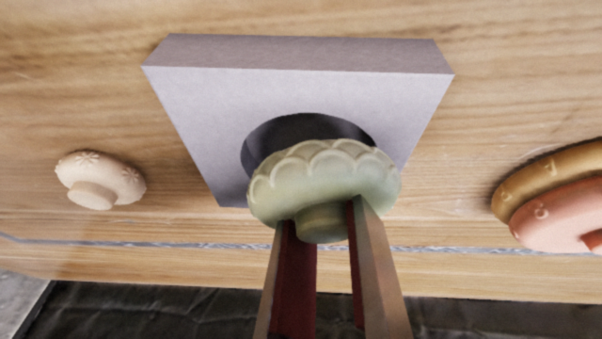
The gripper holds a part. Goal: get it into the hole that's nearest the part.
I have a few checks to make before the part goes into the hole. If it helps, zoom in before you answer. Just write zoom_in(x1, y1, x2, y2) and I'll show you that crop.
zoom_in(190, 40, 460, 310)
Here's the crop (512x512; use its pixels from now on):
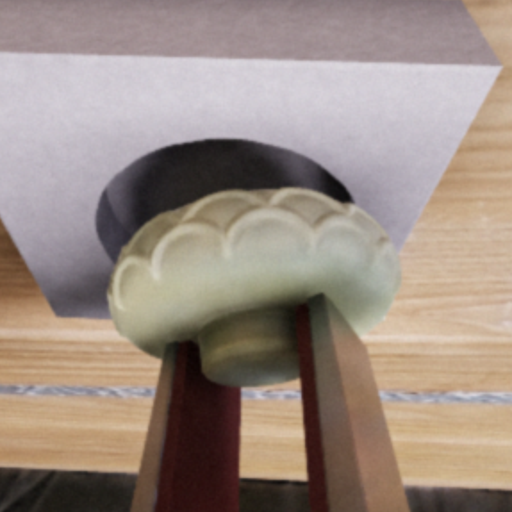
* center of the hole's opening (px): (225, 241)
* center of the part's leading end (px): (248, 265)
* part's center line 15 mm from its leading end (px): (255, 321)
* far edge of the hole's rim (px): (225, 306)
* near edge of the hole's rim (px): (224, 138)
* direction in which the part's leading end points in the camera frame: [-0.06, -0.83, 0.55]
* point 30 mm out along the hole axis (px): (220, 346)
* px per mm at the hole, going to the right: 3.8
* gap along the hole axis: 8.9 mm
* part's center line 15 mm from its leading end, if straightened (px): (247, 319)
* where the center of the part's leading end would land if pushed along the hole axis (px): (248, 237)
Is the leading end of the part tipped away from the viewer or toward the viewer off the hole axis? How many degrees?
4 degrees toward
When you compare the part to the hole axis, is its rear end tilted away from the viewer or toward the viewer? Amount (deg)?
4 degrees away
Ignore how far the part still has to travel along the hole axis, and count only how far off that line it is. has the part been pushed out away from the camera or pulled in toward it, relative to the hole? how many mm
pulled in toward the camera, 1.8 mm
